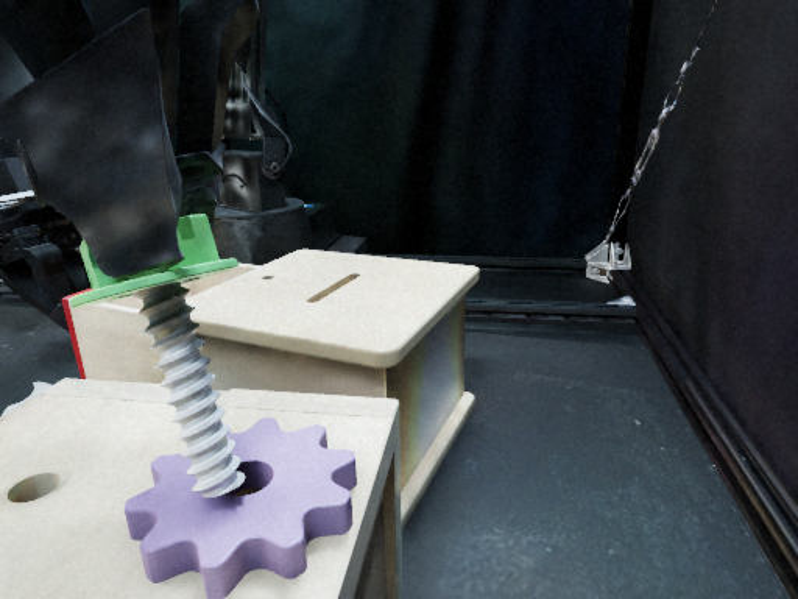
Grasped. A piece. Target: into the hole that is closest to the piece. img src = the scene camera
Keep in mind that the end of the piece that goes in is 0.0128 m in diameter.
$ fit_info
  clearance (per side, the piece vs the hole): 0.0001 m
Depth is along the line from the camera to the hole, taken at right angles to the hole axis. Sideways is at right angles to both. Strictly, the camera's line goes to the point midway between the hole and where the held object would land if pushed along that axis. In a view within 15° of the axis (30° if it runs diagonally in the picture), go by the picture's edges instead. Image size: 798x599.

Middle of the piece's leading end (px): (222, 486)
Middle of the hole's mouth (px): (245, 477)
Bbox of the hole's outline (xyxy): [217, 460, 273, 495]
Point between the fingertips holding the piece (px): (157, 275)
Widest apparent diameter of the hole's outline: 57 px
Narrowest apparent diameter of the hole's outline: 33 px
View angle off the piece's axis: 72 deg
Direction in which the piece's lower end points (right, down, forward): [0.25, 0.96, 0.09]
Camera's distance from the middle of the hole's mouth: 14.5 cm
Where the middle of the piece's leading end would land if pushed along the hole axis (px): (224, 500)
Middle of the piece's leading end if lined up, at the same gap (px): (243, 464)
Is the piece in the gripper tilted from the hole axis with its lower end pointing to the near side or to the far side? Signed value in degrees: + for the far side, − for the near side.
-18
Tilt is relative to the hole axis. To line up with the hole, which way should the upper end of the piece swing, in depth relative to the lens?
Toward the lens
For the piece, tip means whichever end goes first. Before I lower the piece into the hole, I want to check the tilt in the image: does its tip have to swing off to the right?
No
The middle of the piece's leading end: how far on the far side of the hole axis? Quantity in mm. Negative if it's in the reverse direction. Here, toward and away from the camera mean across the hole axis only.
-6.5
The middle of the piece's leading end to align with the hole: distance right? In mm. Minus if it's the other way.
5.4
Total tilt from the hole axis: 20 deg
